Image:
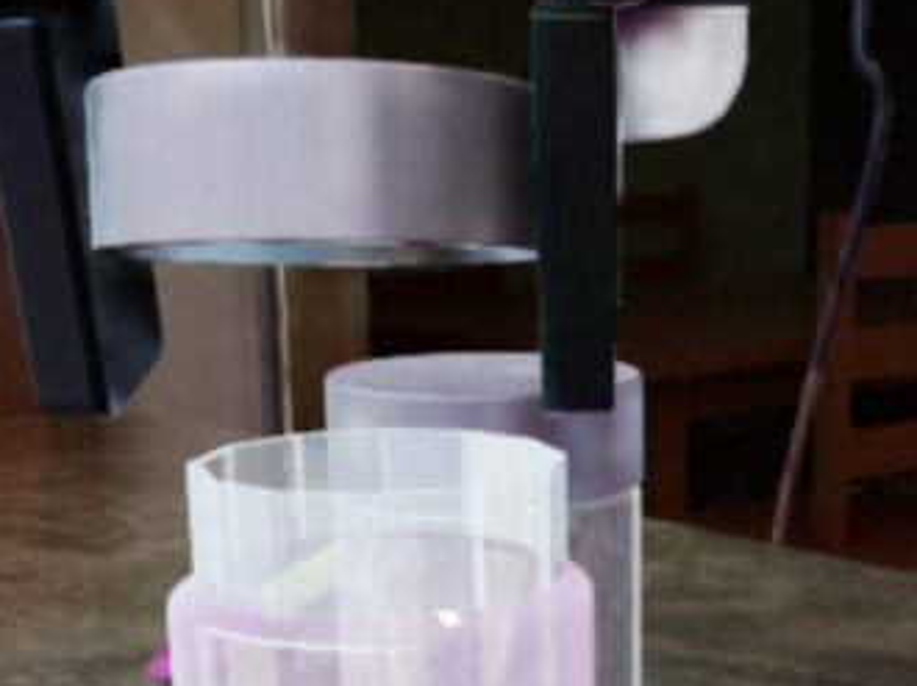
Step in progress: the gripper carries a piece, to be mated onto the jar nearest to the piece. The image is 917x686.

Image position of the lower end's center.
[331, 255]
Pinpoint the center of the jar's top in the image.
[379, 458]
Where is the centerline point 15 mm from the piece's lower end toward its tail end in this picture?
[325, 94]
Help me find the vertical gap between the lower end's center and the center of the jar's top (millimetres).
20.0 mm
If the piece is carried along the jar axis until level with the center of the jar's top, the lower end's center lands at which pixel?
[340, 461]
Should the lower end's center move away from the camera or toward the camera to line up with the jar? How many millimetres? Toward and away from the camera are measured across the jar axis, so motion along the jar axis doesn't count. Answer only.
away, 0.8 mm
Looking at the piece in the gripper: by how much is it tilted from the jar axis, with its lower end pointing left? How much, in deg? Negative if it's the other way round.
1
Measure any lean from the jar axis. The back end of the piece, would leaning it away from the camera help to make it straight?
No
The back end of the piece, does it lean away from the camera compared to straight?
Yes
